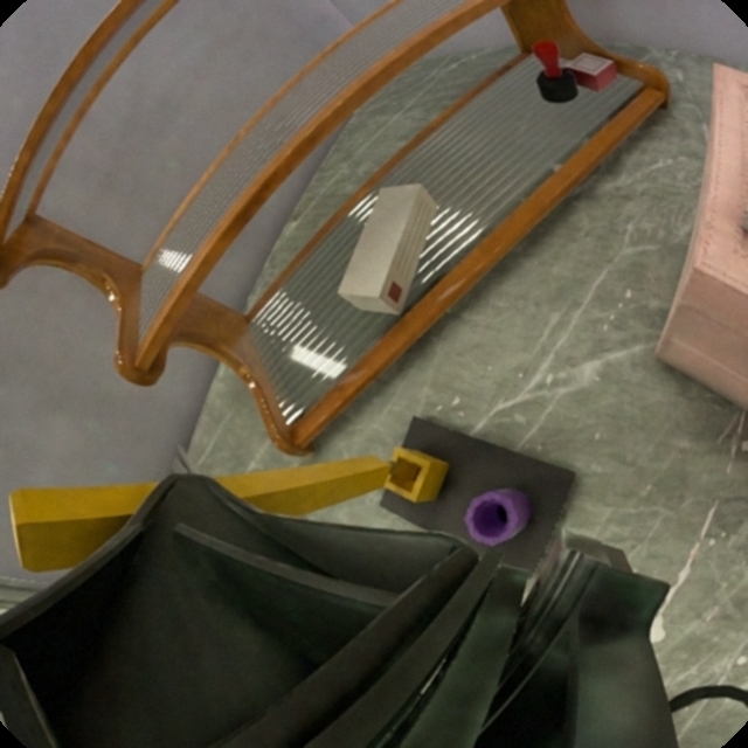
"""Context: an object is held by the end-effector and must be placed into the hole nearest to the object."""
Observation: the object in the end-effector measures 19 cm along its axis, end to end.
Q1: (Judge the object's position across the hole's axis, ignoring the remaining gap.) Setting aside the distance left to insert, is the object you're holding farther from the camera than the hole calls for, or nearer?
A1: Farther
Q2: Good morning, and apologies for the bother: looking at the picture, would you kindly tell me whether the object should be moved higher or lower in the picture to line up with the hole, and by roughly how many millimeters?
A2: Lower, by 4.1 mm
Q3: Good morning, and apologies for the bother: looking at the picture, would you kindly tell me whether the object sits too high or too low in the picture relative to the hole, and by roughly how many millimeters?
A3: Too high, by 4.1 mm
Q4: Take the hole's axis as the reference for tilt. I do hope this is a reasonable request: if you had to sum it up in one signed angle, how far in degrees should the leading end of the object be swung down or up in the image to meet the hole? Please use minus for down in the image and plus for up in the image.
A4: -9°
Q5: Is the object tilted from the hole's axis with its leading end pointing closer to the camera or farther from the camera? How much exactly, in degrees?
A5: 6° farther
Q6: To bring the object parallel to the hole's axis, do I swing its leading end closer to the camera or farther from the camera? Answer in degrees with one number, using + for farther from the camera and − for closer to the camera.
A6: -6
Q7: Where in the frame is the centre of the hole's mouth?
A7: x=405, y=474
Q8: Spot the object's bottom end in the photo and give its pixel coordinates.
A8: x=394, y=466
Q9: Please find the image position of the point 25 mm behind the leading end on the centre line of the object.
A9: x=374, y=471
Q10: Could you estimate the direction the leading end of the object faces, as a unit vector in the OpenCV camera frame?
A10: [0.47, 0.12, 0.87]
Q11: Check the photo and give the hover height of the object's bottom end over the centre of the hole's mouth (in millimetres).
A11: 2.7
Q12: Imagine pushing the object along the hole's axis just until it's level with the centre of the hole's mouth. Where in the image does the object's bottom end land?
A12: x=396, y=466
